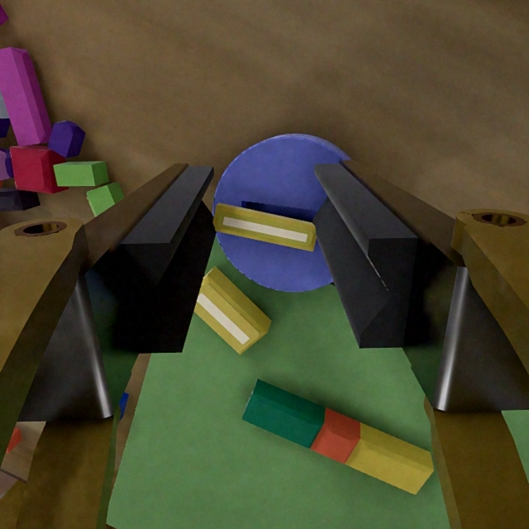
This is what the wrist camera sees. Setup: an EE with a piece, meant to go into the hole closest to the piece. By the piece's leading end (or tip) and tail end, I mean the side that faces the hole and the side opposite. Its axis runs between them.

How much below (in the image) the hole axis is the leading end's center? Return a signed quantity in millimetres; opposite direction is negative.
0.5

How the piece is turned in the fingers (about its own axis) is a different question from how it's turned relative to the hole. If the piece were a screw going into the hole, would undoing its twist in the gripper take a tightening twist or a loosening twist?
It would take a loosening twist of 13 degrees.

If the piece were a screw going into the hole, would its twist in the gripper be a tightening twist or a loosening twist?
It would be a tightening twist of 13 degrees.

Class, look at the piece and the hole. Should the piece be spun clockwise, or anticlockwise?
anticlockwise

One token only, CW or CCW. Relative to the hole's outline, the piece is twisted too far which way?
CW

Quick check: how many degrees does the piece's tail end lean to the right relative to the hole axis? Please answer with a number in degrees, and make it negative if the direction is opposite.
12

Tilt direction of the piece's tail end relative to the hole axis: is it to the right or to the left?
right

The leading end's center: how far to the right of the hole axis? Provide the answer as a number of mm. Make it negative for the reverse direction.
-7.0

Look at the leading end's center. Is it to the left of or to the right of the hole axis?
left

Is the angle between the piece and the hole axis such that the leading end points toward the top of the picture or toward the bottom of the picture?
down
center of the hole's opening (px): (288, 220)
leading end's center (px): (264, 224)
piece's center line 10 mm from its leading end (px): (265, 228)
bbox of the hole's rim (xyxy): [240, 200, 339, 239]
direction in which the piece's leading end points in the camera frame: [-0.02, -0.21, 0.98]
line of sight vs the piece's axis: 7°
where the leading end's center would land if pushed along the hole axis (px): (268, 220)
